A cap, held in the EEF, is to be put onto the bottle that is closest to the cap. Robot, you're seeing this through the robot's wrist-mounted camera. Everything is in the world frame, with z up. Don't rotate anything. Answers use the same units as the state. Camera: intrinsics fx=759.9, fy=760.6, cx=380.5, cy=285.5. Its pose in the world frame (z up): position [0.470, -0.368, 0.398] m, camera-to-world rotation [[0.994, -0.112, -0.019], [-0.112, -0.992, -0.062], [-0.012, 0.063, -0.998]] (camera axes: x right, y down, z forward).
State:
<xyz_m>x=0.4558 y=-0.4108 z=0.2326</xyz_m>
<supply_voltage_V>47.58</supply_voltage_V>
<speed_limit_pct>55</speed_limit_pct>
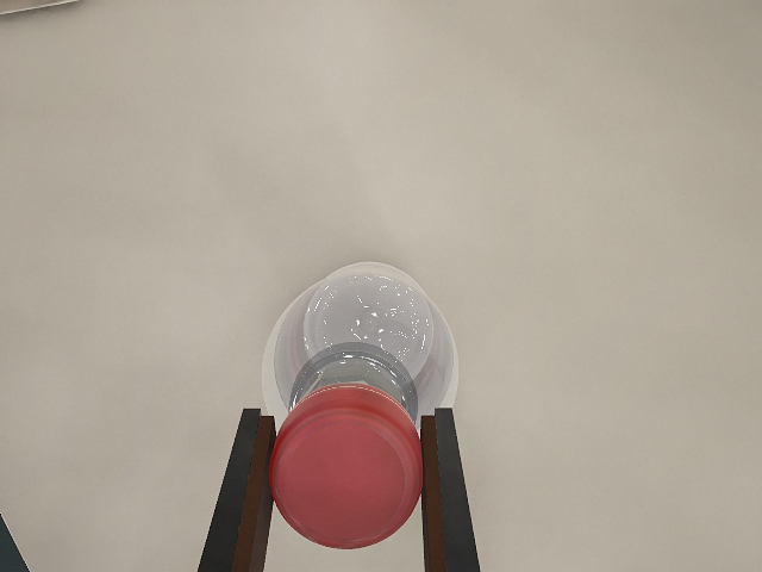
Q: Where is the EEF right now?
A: x=0.4558 y=-0.4108 z=0.2326
